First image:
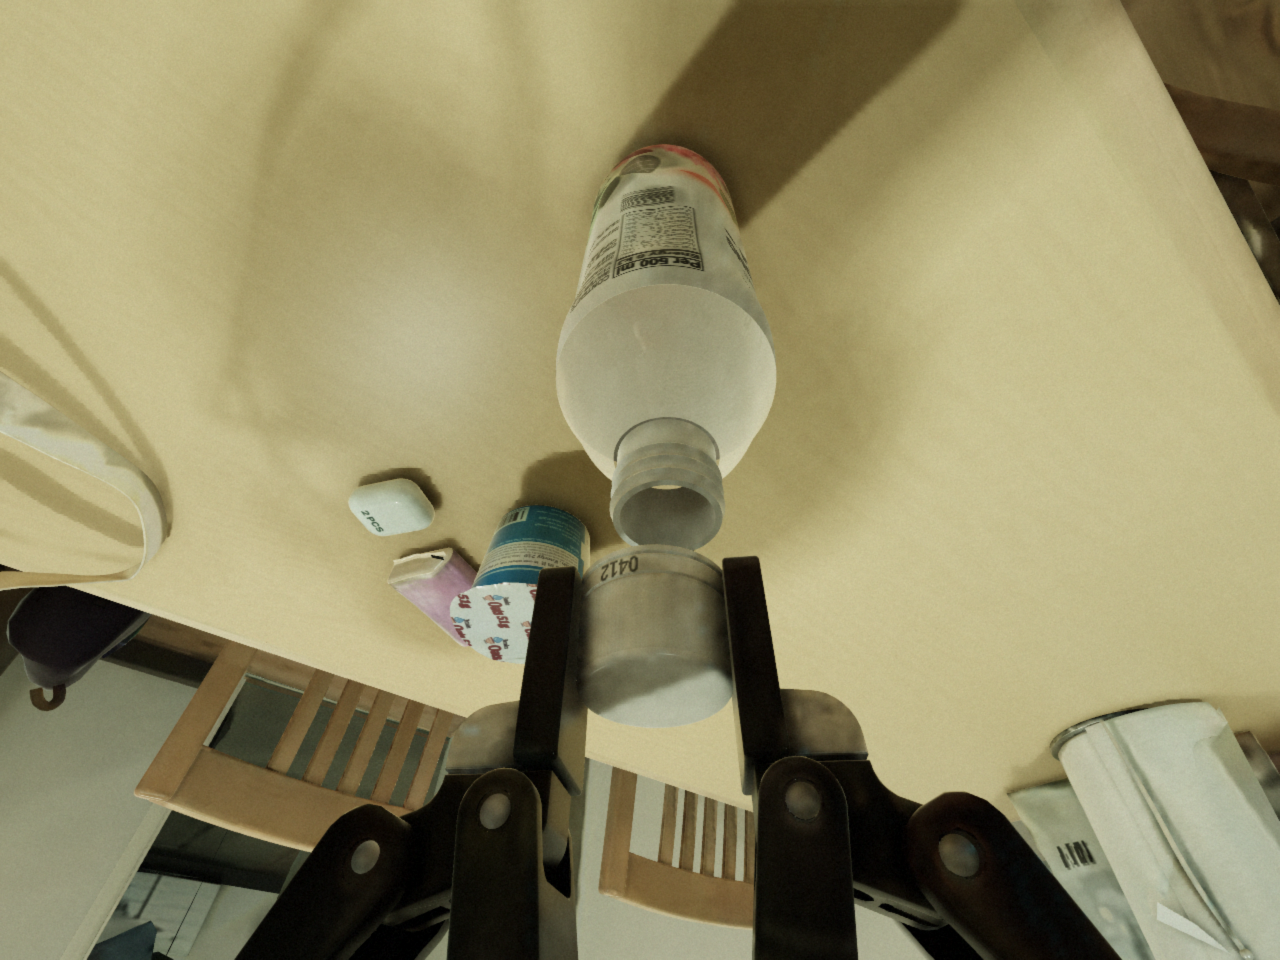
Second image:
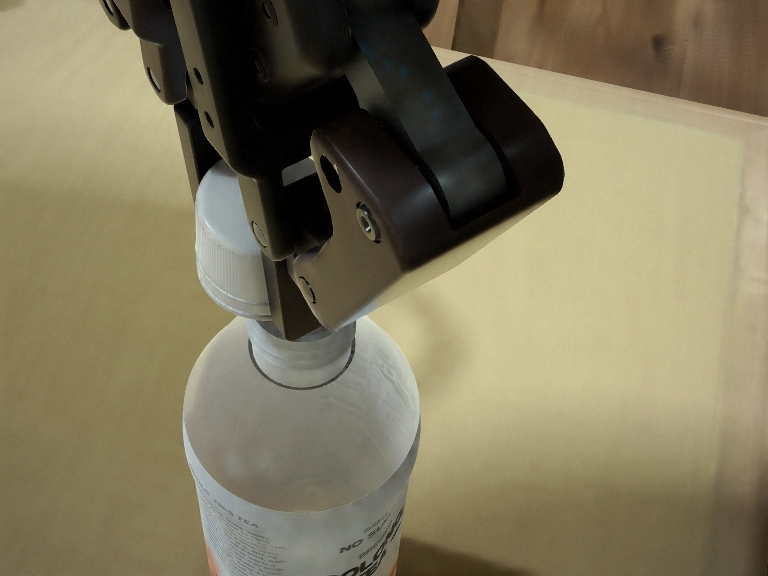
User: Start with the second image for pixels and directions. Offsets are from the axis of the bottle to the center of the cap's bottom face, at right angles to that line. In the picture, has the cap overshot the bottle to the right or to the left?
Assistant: It has overshot to the left.
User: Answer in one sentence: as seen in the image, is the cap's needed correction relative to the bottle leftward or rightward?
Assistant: Its needed correction is rightward.
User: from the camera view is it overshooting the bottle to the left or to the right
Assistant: to the left
